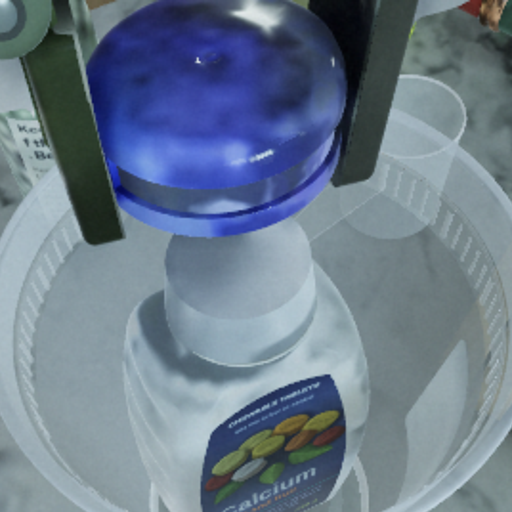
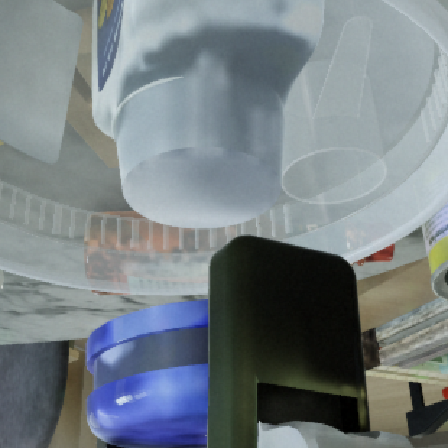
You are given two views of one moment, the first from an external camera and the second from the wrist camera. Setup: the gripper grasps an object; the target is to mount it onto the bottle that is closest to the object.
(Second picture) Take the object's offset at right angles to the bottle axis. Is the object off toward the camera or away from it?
toward

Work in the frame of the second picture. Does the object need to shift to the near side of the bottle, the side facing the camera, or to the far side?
far

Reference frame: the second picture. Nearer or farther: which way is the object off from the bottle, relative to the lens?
Nearer

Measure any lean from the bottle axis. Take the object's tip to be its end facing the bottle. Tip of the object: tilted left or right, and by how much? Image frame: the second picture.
Left by 3°

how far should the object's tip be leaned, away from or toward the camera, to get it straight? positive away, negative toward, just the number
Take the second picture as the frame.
+3°

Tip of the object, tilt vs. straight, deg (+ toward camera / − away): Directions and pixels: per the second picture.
3°
